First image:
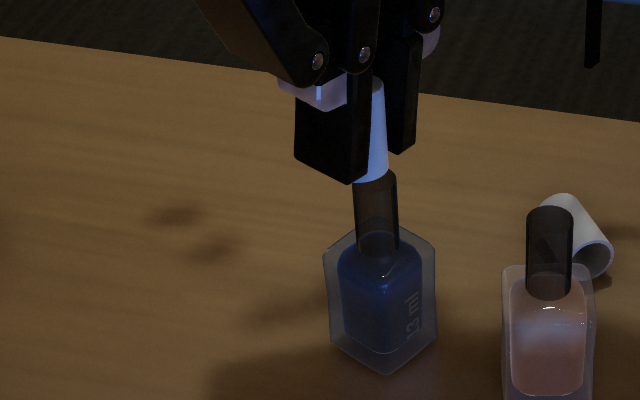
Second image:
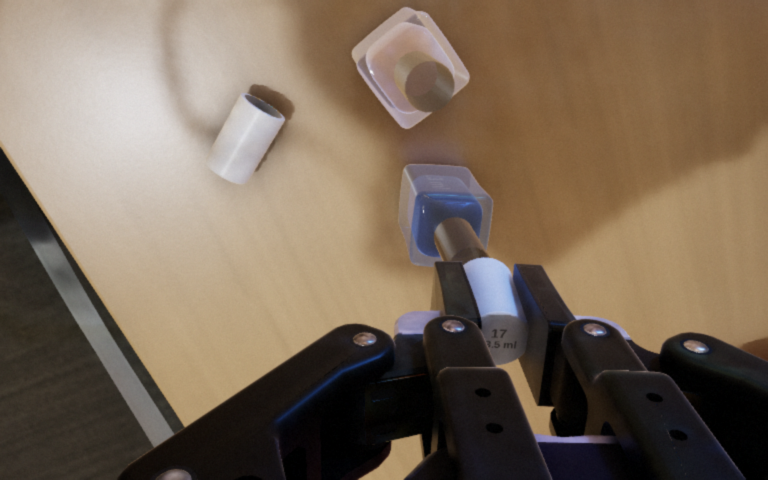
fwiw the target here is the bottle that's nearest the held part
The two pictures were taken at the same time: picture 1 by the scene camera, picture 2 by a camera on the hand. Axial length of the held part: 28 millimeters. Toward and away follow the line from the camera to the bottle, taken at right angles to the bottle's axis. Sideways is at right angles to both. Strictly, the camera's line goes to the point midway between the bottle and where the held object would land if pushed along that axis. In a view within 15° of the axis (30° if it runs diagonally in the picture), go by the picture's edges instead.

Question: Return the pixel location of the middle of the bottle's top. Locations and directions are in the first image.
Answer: (373, 179)
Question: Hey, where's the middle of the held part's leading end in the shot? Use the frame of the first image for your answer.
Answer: (359, 168)
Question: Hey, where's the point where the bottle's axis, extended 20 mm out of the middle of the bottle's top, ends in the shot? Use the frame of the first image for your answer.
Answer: (370, 124)
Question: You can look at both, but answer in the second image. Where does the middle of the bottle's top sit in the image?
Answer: (470, 267)
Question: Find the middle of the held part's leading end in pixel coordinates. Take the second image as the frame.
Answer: (482, 283)
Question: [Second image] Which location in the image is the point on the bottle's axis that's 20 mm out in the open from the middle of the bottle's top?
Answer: (487, 300)
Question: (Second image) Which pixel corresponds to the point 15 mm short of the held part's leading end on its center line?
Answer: (490, 312)
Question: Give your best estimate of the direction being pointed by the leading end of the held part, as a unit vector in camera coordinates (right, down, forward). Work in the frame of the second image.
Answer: [0.00, -0.45, 0.89]
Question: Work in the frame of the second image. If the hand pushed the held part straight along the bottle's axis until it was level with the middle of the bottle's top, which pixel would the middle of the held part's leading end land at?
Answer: (478, 276)
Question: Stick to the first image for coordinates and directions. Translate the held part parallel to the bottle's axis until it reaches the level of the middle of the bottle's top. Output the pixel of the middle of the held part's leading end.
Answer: (360, 180)
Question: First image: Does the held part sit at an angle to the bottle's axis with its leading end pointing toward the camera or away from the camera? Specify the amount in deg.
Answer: 7° toward
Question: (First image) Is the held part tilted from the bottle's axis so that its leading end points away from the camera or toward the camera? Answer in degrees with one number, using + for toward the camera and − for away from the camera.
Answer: 7
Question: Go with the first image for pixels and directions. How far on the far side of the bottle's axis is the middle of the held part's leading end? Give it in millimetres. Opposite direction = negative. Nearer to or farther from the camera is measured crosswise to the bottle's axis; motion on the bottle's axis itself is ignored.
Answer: -0.2
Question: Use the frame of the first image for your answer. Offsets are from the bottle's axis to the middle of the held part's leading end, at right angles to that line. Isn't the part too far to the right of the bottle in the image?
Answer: No
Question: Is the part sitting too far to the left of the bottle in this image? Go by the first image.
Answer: Yes
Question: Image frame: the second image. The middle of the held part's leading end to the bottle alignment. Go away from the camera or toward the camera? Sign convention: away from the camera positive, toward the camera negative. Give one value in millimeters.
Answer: -3.9
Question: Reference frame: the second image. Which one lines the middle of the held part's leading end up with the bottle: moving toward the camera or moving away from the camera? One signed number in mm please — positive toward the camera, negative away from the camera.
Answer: 3.9
